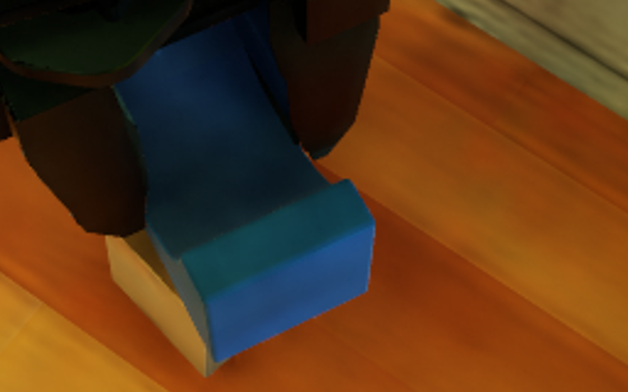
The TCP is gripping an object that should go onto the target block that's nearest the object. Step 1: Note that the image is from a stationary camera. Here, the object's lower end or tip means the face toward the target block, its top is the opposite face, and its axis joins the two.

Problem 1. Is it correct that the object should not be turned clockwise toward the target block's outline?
Yes
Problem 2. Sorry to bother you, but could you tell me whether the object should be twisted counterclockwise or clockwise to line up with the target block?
Counterclockwise
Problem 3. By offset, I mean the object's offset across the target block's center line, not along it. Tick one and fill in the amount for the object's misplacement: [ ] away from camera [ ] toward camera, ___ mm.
Away from camera, 3 mm
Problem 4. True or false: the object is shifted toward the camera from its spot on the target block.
False
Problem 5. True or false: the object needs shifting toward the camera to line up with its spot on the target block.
True
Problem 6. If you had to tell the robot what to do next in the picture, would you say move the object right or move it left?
I'd say move it left.
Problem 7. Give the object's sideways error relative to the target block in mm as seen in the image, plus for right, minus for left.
+1 mm
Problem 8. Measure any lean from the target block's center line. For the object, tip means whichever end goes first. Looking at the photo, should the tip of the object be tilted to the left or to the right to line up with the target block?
To the left.
